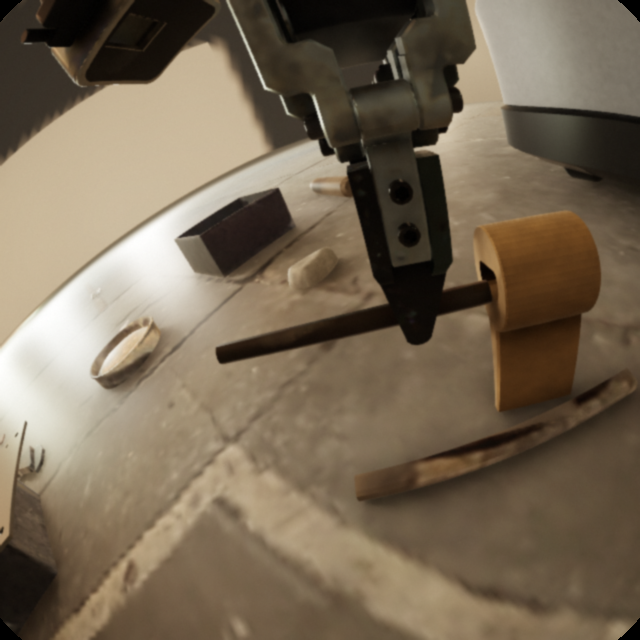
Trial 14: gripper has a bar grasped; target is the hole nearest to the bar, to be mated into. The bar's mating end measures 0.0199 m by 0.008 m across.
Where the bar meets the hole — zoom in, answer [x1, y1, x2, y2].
[230, 150, 510, 430]
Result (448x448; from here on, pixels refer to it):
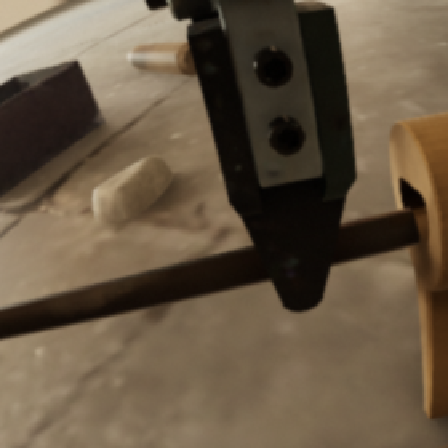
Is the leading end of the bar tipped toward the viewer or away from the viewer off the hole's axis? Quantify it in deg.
away, 4.6°
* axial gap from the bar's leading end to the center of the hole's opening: 2 mm
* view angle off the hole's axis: 76.5°
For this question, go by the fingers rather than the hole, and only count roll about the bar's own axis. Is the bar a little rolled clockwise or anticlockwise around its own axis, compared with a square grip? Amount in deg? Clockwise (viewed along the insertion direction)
anticlockwise, 33.7°
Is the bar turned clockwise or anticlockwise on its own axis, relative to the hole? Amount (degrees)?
anticlockwise, 19.0°
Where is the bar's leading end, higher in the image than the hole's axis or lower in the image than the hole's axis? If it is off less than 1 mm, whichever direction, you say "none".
lower
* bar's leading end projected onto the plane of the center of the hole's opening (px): [414, 225]
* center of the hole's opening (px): [413, 206]
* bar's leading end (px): [404, 227]
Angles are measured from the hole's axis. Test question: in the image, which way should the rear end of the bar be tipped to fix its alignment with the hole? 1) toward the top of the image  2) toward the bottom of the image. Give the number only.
1
